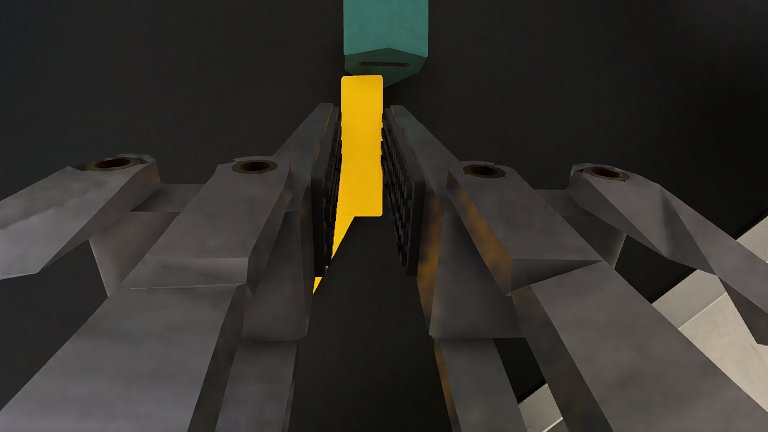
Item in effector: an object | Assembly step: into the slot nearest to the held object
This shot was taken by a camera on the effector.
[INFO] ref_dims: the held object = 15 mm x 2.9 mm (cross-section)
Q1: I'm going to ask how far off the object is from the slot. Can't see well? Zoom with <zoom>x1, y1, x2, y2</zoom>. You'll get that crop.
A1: <zoom>300, 10, 500, 210</zoom>
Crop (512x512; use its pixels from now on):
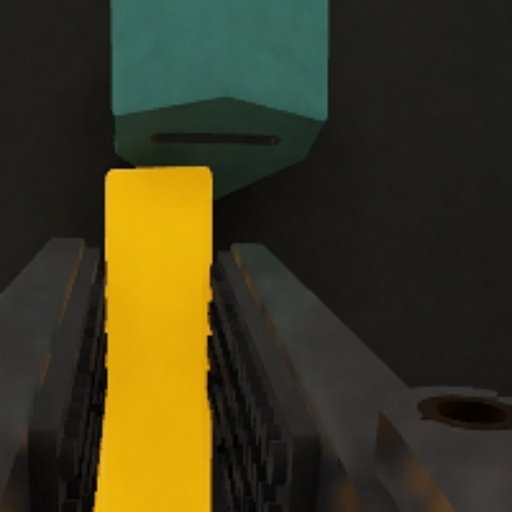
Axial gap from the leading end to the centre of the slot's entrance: 1.9 mm
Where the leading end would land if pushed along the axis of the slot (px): (158, 155)
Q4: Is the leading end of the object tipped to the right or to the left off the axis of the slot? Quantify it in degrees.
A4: 1 degree right
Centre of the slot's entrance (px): (215, 138)
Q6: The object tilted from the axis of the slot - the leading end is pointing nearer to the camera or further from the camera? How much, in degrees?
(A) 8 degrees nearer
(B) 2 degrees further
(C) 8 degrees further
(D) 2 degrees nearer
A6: C
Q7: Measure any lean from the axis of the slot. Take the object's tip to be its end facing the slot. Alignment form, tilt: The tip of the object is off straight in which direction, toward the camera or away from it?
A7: The tip is off straight by 8° away from the camera.
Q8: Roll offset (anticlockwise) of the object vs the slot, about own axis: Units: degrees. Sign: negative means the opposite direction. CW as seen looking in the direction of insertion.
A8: 9
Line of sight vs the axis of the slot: 72 degrees
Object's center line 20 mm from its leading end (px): (157, 307)
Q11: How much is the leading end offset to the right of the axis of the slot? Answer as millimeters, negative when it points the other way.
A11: -7.9
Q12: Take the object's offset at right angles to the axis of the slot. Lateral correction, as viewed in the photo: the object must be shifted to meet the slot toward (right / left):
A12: Right
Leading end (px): (158, 169)
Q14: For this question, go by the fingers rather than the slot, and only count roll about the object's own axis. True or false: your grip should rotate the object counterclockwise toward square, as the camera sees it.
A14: False
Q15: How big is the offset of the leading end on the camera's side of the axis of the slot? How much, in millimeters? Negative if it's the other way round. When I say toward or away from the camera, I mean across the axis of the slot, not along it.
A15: -7.3
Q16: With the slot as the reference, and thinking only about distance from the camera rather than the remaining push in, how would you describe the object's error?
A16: Further from the camera than the target
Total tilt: 8 degrees
